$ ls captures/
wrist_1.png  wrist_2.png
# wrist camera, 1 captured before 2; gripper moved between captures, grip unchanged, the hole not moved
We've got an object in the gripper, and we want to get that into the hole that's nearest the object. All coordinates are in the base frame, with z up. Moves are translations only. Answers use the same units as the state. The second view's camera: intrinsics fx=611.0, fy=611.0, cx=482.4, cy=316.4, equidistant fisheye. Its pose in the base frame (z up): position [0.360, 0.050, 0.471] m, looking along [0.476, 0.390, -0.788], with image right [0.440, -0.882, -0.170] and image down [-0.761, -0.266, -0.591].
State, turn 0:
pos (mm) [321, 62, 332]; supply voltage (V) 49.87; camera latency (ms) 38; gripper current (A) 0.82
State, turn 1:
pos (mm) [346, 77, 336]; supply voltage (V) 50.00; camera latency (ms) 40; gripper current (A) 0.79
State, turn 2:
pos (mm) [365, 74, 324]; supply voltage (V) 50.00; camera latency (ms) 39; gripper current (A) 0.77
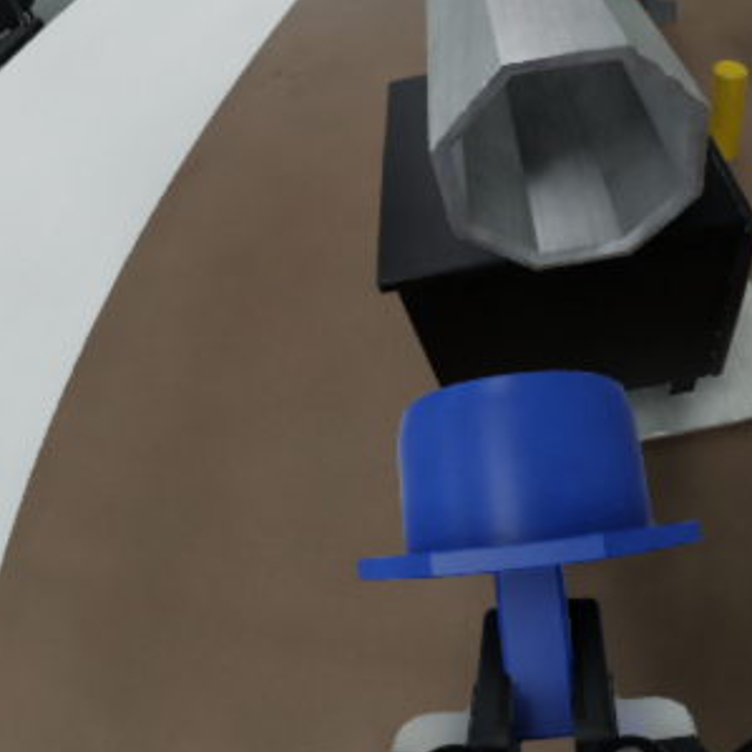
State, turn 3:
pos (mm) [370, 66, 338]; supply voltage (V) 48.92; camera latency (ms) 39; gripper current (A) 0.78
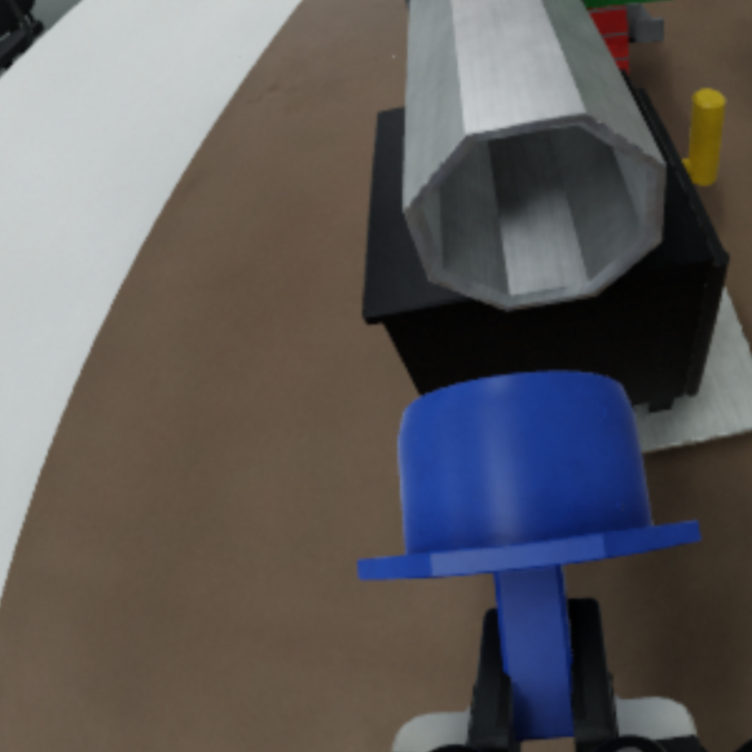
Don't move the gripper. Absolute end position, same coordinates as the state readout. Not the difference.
[370, 66, 338]

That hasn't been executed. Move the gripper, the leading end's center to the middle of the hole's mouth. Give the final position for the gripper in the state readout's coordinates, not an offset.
[408, 75, 350]

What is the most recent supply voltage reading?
48.92 V
